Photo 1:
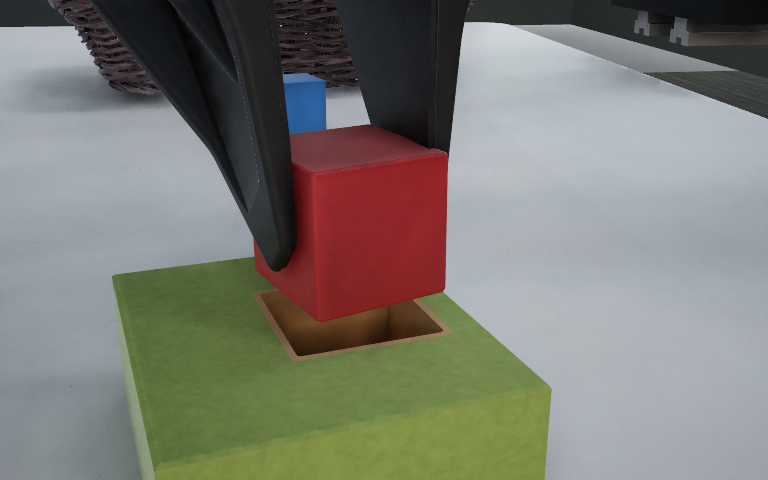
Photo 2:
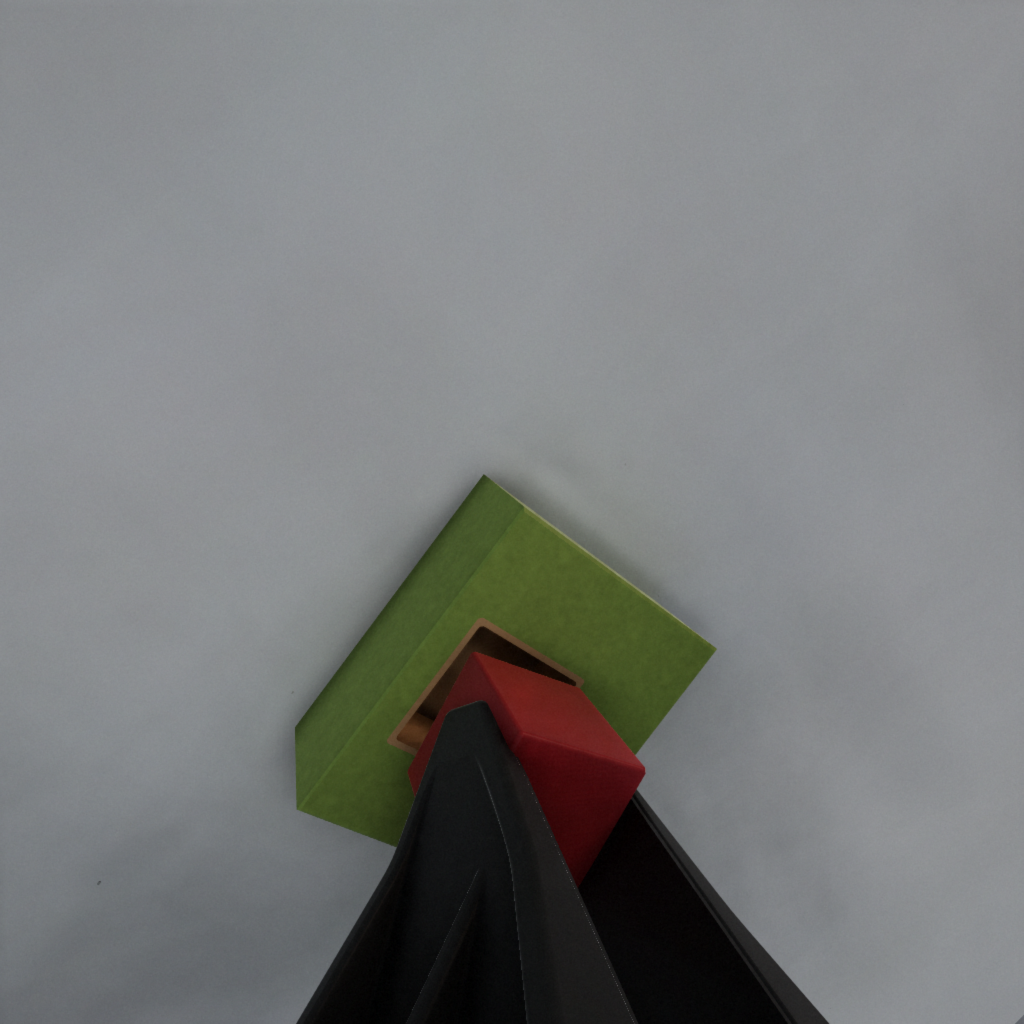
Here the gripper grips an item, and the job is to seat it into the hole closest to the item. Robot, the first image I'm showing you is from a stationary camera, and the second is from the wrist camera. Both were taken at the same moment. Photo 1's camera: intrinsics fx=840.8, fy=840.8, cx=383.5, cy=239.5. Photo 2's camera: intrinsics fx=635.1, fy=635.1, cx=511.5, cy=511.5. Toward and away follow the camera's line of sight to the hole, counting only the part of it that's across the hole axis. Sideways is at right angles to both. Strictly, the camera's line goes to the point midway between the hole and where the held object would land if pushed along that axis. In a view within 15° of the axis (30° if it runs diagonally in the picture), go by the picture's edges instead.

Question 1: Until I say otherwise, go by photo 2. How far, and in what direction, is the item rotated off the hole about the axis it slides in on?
10 degrees counterclockwise
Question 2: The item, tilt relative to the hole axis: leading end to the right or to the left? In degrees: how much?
0°
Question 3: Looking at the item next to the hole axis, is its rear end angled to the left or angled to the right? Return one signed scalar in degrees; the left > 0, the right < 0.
0
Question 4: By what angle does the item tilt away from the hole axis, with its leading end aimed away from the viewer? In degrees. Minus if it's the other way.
0
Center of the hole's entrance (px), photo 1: [347, 311]
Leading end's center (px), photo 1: [347, 282]
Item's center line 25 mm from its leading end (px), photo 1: [345, 163]
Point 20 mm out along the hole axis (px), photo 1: [346, 219]
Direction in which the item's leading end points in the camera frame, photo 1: [0.00, 0.94, 0.34]
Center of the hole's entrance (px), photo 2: [489, 709]
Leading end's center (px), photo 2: [495, 728]
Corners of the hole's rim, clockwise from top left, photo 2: [481, 624], [577, 682], [497, 787], [394, 739]
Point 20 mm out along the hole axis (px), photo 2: [519, 767]
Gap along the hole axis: 0.64 cm
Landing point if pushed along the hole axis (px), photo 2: [487, 711]
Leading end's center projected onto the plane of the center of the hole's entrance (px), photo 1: [348, 310]
